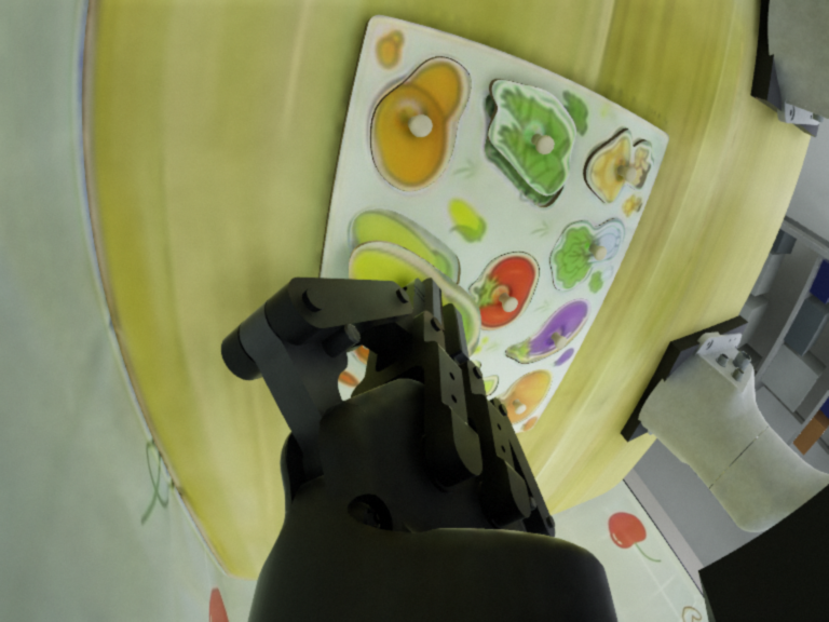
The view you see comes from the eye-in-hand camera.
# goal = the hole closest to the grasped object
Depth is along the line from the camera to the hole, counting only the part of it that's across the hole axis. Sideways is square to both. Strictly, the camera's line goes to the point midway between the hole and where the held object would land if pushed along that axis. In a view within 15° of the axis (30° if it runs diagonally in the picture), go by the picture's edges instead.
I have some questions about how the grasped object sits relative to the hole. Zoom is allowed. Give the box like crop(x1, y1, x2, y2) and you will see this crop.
crop(260, 140, 520, 400)
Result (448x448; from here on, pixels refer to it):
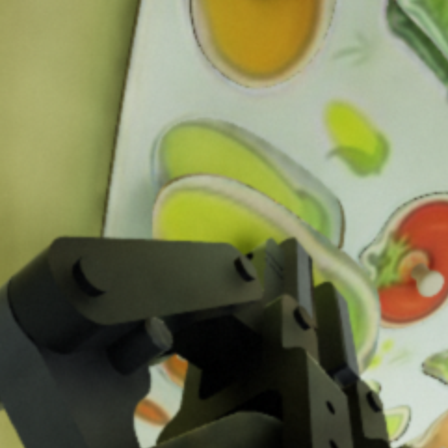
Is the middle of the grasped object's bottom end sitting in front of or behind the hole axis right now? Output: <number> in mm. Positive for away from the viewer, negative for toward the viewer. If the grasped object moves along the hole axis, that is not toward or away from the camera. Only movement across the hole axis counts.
0.3
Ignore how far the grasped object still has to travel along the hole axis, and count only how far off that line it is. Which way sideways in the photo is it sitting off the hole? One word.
left
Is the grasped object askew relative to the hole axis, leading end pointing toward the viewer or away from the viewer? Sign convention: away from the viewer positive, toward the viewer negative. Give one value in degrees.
13.3
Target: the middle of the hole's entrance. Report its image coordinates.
[253, 218]
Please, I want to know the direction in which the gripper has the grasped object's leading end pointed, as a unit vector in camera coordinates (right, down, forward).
[-0.19, -0.40, 0.90]
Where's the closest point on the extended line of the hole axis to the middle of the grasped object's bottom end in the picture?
[290, 276]
